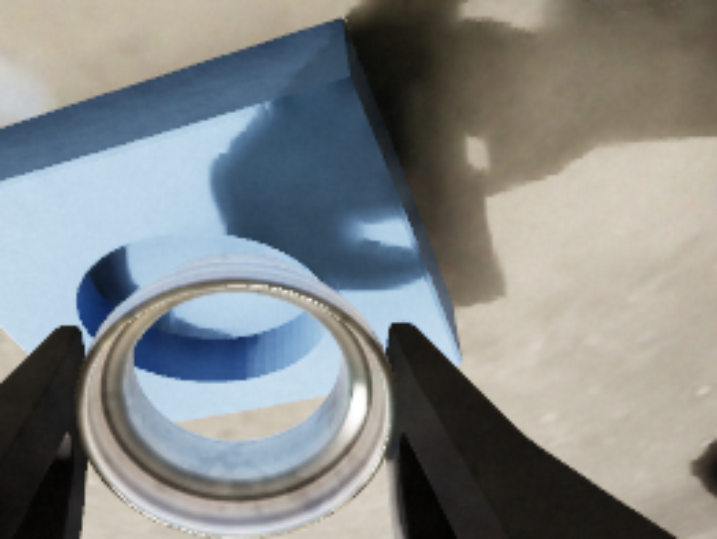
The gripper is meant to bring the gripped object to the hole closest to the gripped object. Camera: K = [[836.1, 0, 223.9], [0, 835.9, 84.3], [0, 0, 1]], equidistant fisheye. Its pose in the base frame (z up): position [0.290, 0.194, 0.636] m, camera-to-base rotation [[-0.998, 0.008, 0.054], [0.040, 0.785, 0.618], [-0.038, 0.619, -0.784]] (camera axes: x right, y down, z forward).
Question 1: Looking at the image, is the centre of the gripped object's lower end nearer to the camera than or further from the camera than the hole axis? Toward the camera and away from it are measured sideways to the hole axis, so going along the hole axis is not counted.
nearer

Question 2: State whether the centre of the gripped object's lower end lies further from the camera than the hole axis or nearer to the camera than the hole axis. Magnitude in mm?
17 mm nearer

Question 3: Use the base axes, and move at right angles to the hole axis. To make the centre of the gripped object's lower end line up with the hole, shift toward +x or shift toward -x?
+x

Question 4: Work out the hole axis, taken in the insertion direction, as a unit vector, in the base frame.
[0.00, 0.00, -1.00]

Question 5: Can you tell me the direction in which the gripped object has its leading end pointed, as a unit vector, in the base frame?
[0.03, 0.45, -0.89]

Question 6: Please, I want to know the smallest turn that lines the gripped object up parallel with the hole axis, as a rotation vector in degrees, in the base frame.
[-27, 2, 0]

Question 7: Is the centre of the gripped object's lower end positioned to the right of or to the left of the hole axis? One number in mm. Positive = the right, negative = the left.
6

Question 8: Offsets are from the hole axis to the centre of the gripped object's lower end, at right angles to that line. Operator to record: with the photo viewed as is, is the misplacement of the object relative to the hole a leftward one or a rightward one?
Rightward

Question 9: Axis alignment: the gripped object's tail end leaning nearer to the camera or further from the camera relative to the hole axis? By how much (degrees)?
27° nearer

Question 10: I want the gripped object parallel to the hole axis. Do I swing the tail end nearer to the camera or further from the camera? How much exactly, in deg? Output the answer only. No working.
27° further

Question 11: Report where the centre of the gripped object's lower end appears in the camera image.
(236, 356)

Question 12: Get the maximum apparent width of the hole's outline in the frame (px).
254

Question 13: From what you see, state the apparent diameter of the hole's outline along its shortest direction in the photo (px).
149

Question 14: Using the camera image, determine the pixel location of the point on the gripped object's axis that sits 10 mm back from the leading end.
(236, 392)

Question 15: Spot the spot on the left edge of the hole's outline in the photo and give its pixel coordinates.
(76, 308)

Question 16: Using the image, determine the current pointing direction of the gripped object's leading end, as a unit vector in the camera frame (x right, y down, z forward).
[0.02, -0.20, 0.98]

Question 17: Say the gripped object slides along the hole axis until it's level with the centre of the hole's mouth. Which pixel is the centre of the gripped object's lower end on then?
(240, 257)
